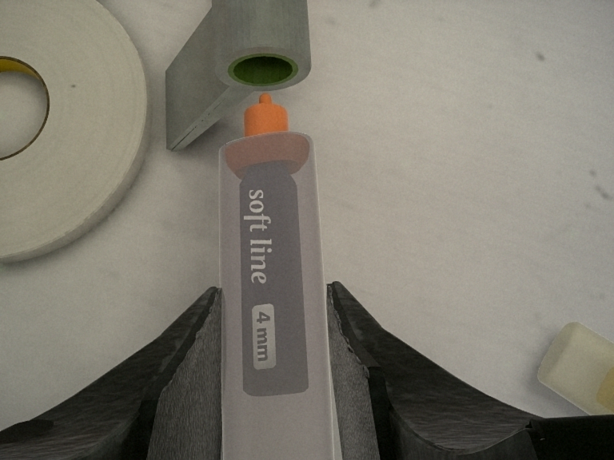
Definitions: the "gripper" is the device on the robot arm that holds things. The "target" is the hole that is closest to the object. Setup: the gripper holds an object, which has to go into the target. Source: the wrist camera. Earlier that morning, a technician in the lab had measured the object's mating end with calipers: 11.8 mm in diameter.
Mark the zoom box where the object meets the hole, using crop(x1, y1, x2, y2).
crop(150, 30, 390, 270)
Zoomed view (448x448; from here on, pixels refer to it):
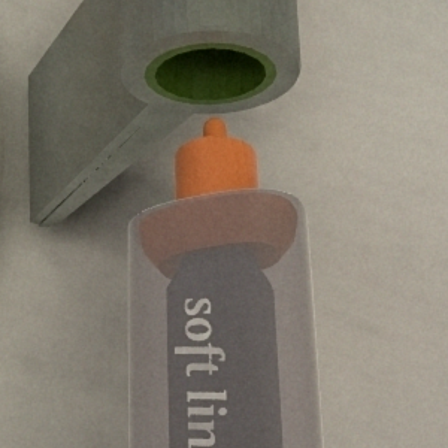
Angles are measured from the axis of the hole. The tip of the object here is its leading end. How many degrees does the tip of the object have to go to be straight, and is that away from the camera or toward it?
11°, toward the camera
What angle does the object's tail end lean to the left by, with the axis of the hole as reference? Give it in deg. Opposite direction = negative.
1
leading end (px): (214, 119)
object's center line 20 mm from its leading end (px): (219, 240)
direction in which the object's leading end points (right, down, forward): [-0.06, -0.92, 0.39]
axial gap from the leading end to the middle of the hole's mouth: 6.8 mm
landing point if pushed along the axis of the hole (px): (212, 76)
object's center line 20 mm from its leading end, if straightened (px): (221, 251)
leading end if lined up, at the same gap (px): (212, 118)
